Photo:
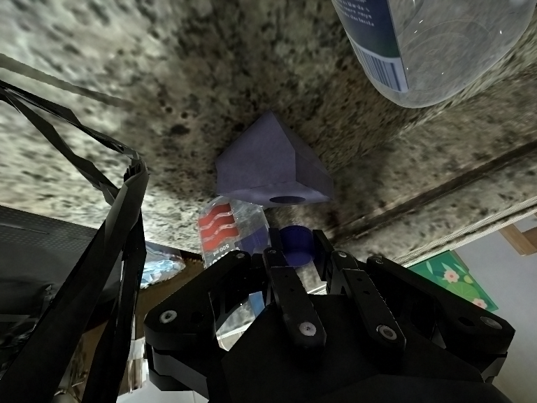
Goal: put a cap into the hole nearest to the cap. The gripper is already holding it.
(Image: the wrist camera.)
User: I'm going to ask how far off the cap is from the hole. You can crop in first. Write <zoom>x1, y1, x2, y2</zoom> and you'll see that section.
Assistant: <zoom>220, 170, 330, 280</zoom>
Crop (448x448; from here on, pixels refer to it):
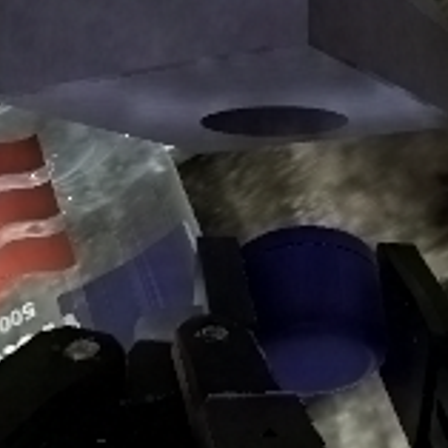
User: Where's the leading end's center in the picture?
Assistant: (302, 269)
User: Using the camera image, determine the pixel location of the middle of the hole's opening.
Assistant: (273, 122)
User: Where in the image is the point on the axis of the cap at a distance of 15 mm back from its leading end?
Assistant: (308, 337)
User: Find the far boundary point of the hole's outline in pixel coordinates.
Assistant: (275, 136)
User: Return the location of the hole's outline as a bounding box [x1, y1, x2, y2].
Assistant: [200, 106, 349, 136]
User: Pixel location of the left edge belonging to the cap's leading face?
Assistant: (228, 272)
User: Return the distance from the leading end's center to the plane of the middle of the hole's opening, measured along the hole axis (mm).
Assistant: 31.6 mm
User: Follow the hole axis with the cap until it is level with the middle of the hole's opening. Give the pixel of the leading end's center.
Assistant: (299, 113)
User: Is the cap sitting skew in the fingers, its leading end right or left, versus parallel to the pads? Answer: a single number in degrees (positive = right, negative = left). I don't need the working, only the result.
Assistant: 1
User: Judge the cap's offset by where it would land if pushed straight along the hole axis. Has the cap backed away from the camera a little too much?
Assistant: No
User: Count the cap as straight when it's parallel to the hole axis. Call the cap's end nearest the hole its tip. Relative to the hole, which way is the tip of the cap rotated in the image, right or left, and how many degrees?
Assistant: Left, 3 degrees
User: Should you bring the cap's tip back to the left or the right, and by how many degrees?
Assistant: The right, 3°
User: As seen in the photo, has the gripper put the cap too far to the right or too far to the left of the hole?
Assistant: It has put it too far to the right.
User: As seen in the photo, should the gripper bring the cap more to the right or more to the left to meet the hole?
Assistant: It should bring it more to the left.
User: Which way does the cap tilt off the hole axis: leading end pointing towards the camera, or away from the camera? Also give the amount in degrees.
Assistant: Away, 32 degrees
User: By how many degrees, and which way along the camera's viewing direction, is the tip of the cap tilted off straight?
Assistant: 32° away from the camera
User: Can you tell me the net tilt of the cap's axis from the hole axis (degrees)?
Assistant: 32 degrees
